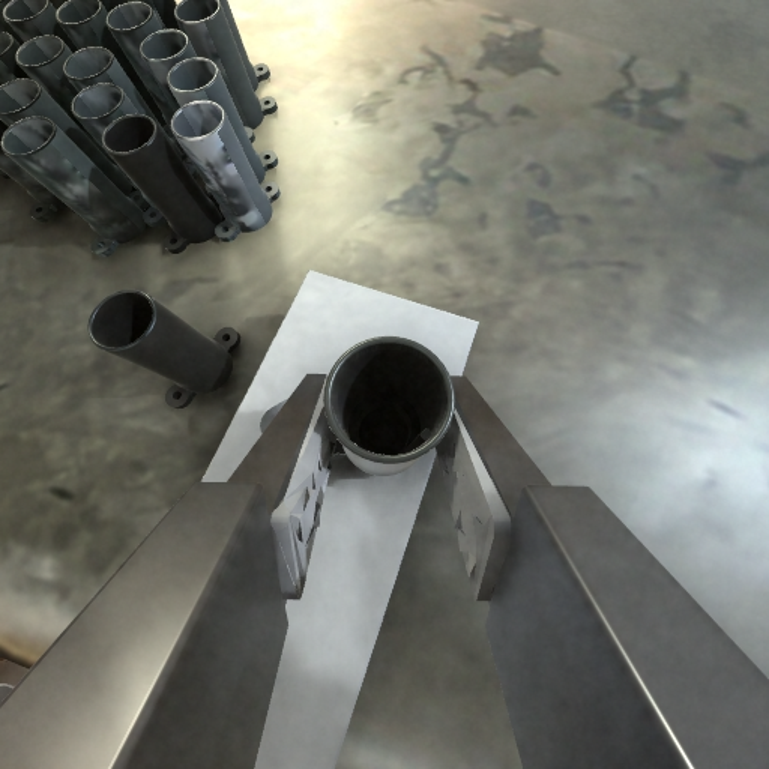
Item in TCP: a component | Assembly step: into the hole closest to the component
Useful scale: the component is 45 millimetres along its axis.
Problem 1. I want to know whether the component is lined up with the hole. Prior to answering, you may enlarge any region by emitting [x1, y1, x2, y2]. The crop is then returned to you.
[220, 260, 690, 730]
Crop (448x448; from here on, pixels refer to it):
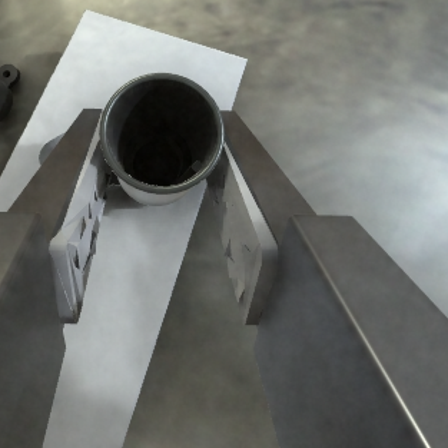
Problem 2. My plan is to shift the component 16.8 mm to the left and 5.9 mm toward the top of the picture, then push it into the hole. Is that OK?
Not yet. Swing the component's rear end 4 degrees to the left, pivoting on its leading end. Then make that move, and push it straight in.
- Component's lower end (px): x=156, y=166
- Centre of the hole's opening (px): x=106, y=150
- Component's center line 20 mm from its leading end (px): x=158, y=155
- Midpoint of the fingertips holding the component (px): x=158, y=141
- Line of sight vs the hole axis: 16 degrees
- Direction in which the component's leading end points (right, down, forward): [-0.03, 0.29, 0.96]
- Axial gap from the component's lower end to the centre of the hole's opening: 3.8 mm
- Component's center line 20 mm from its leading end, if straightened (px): x=152, y=155
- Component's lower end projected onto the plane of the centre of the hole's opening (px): x=156, y=168
